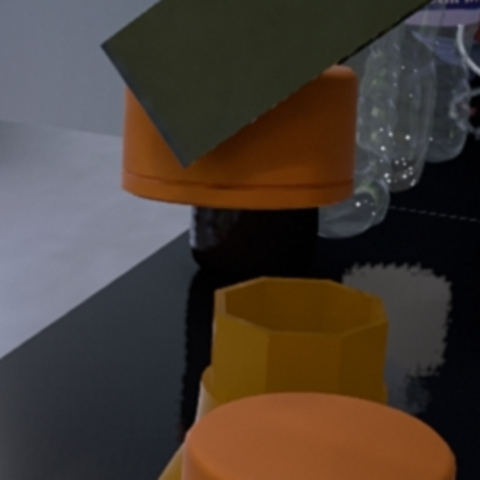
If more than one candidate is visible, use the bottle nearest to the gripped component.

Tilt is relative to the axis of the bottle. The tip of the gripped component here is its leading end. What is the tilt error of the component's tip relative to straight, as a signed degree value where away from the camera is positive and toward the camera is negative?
-8°
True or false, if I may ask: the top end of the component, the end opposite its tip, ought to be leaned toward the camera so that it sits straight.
True
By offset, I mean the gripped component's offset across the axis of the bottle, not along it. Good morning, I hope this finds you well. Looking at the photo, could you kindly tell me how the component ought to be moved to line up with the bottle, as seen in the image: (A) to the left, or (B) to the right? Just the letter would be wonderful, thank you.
B
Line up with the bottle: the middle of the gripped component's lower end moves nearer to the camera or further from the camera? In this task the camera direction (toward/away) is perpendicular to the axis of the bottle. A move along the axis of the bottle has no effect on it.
Further
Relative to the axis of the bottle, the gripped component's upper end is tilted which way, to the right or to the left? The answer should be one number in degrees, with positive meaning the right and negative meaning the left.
-1
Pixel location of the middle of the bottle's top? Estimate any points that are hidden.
(300, 305)
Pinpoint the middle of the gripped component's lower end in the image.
(236, 193)
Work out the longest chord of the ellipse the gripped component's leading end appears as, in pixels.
231 px
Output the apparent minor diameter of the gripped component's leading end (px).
31 px
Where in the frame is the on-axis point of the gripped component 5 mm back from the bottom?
(237, 157)
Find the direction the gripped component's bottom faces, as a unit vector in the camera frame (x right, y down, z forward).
[-0.03, 0.97, 0.23]
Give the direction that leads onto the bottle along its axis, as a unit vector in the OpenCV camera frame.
[-0.03, 0.93, 0.37]
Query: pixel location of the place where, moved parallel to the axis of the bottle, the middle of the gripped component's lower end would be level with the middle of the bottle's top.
(228, 322)
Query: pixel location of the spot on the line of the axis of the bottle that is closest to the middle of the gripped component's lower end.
(309, 180)
